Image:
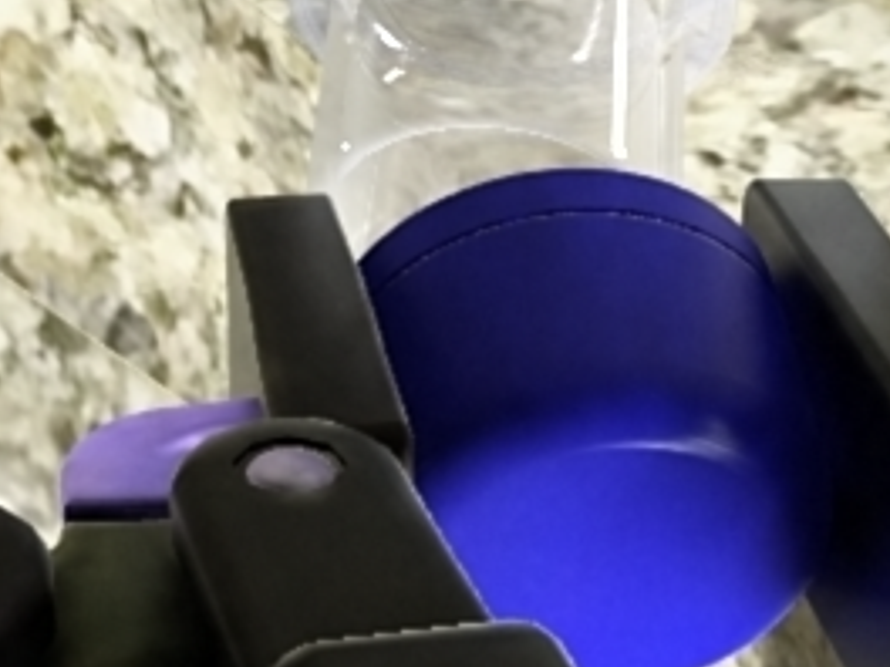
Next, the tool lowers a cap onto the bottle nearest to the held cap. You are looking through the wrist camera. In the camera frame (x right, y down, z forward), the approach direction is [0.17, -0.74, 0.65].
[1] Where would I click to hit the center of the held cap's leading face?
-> x=546, y=334
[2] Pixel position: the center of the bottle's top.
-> x=489, y=230
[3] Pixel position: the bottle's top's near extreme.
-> x=496, y=109
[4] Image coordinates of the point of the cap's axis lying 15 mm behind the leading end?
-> x=588, y=510
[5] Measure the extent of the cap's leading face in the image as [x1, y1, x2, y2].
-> [321, 164, 774, 486]
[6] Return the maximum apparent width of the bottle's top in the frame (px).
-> 376 px
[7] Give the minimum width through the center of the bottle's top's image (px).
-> 223 px
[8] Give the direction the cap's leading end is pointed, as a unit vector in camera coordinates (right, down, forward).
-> [-0.03, -0.61, 0.79]
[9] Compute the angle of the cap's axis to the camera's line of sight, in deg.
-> 47°
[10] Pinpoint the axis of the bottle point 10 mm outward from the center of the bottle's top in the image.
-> x=480, y=354
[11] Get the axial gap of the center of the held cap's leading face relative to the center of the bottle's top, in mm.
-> 6.2 mm
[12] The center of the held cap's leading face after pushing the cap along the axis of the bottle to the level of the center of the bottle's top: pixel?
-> x=550, y=258
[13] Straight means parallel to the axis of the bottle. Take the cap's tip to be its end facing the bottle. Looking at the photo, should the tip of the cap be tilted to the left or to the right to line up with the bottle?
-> To the right.
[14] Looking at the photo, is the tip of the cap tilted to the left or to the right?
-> To the left.
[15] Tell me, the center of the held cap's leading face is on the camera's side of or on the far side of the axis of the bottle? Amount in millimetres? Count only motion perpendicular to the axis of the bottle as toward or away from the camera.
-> Far side, 2.6 mm
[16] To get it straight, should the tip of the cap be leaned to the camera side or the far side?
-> Lean it 10° to the camera side.
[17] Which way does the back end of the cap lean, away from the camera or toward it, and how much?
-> Toward the camera, 10 degrees.
